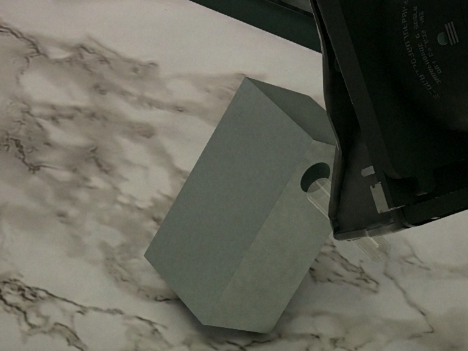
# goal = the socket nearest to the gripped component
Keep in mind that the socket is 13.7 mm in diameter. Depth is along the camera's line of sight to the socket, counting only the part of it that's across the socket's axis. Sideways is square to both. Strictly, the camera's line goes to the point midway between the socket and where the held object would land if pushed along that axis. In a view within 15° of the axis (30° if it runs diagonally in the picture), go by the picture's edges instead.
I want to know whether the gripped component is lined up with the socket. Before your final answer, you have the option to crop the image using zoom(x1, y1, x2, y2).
zoom(250, 130, 350, 230)
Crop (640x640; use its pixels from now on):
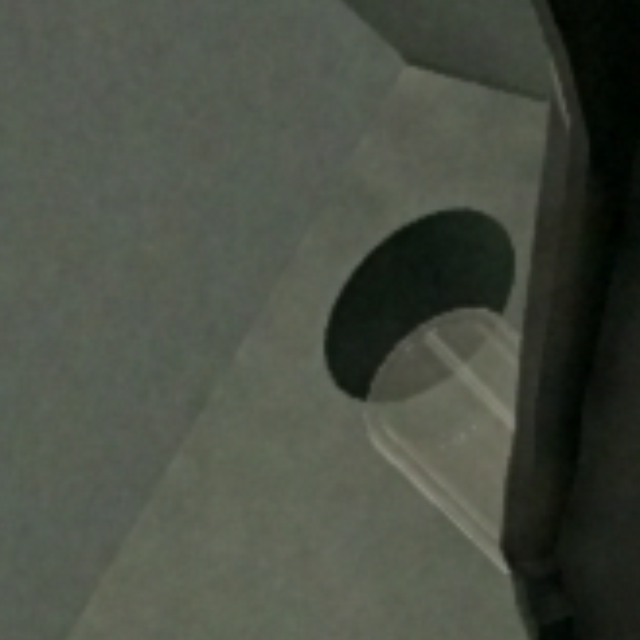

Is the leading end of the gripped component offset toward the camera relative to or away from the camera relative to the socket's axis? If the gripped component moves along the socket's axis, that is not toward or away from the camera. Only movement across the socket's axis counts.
toward

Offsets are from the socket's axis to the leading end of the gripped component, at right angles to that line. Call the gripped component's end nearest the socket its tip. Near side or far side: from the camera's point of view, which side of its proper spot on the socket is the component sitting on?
Near side

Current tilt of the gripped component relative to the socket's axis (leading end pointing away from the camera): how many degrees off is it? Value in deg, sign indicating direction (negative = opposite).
-1
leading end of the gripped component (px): [438, 380]
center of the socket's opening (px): [420, 306]
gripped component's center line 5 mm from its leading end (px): [486, 429]
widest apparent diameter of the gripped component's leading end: 180 px
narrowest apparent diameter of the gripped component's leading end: 111 px
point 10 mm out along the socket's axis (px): [515, 397]
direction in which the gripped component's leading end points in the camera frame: [-0.52, -0.55, 0.65]
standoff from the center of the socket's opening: 9 mm
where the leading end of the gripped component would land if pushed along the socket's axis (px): [352, 298]
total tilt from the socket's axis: 1°
